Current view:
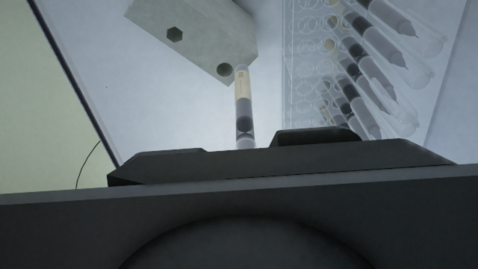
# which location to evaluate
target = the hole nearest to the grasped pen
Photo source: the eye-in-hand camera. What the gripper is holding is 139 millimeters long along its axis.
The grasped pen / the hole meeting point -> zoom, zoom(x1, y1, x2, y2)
zoom(210, 10, 310, 110)
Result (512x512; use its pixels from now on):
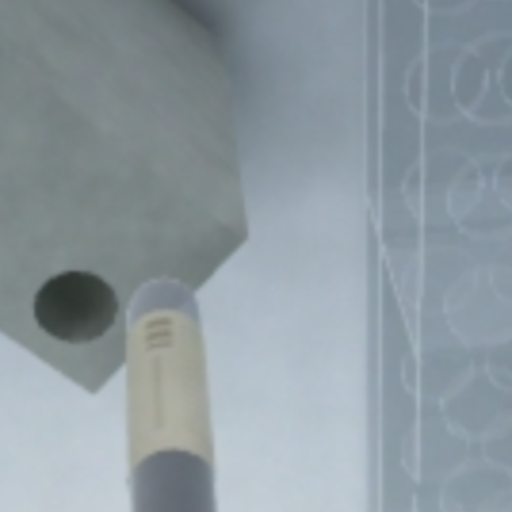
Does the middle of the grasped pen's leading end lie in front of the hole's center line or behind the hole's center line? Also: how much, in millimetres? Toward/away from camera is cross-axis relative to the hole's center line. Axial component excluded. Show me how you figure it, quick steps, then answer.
Leading end at (163, 304), hole at (76, 308)
Gap along the axis ≈ 10.5 mm
Pushed straight in, it lands at (160, 263)
Its miss has a component of 42.8 px toward the viewer
Scale that way ≈ 6.3 px/mm
Offset = 42.8 / 6.3 = 6.8 mm
Final answer: 6.8 mm in front
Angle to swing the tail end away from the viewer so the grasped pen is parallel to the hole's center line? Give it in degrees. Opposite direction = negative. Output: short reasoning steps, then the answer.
If it were straight, the grasped pen would be seen about 32° from end-on
It's seen about 28° from end-on
Its tail end leans 32 - 28 = 4° toward the viewer, so its leading end points away from the viewer
Final answer: 4
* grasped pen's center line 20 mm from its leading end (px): (167, 380)
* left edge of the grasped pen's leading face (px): (129, 304)
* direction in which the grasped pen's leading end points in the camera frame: [-0.02, -0.62, 0.78]
